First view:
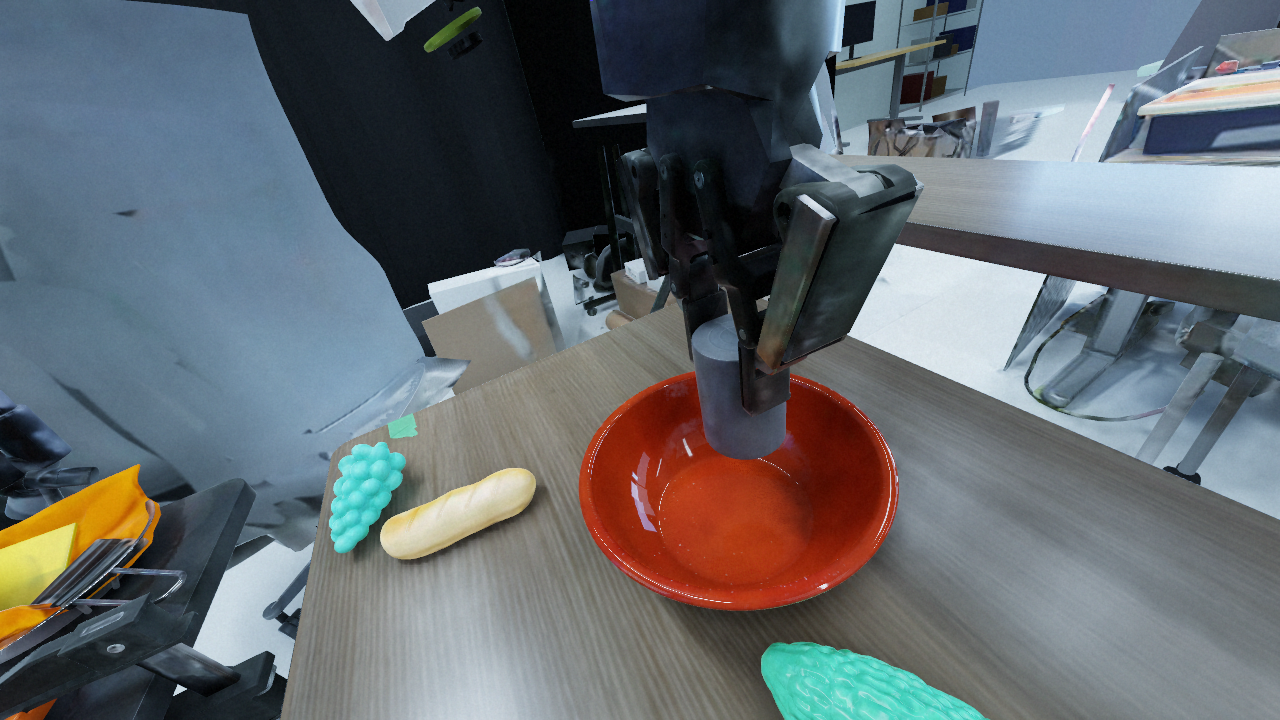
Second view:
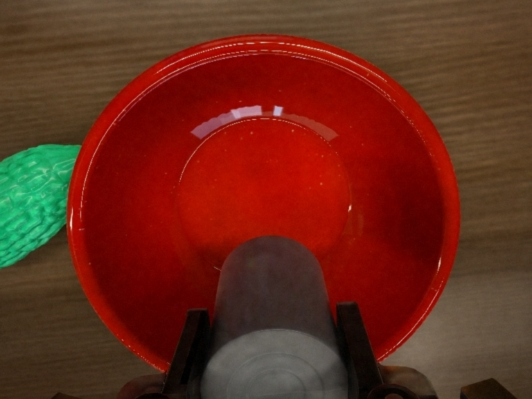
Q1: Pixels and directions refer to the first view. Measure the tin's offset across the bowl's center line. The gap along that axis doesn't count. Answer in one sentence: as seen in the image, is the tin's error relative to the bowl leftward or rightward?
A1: Its error is rightward.
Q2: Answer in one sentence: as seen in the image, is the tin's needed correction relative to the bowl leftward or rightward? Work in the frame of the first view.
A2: Its needed correction is leftward.
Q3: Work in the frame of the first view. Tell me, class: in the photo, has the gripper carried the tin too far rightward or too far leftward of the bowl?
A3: It has carried it too far rightward.
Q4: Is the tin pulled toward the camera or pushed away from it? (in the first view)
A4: pushed
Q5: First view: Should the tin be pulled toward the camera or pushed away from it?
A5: pulled
